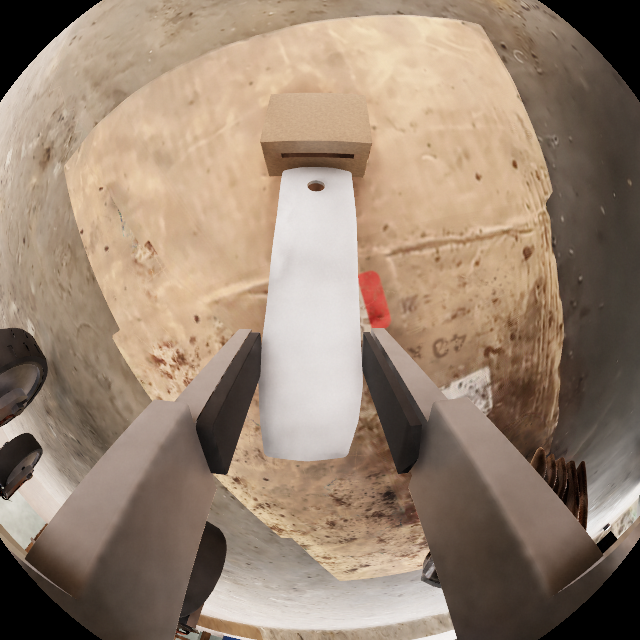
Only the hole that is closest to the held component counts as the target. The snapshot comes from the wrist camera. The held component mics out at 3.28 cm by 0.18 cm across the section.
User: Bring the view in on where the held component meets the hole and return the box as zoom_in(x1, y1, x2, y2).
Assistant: zoom_in(220, 120, 540, 440)
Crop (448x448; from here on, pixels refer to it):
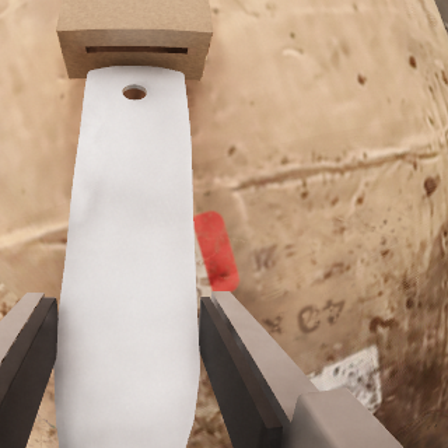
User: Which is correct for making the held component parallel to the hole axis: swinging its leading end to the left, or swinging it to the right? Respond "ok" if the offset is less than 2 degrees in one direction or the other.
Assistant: ok
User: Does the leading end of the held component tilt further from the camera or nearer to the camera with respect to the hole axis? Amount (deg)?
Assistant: 13 degrees further
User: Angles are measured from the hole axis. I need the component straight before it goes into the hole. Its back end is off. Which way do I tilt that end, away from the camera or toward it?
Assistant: Away from the camera.
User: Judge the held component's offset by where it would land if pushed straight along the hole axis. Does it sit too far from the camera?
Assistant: Yes.
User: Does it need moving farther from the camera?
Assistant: No.
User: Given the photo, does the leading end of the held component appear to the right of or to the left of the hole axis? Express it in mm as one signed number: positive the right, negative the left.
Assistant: 0.4
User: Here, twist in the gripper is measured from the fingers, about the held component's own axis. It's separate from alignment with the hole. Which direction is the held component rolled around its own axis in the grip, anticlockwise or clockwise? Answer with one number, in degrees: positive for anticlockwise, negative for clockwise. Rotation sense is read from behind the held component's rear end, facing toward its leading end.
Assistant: 0
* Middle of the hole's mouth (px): (136, 49)
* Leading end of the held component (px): (137, 67)
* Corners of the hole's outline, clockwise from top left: (85, 46), (188, 48), (187, 54), (86, 52)
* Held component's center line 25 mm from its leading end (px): (135, 114)
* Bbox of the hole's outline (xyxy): [85, 46, 188, 54]
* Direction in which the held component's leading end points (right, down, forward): [0.02, -0.93, 0.37]
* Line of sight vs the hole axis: 46 degrees
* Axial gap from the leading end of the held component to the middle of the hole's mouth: 2.9 mm
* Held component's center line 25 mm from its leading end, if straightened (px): (135, 126)
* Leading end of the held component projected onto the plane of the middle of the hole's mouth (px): (137, 61)
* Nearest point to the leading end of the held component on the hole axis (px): (136, 55)
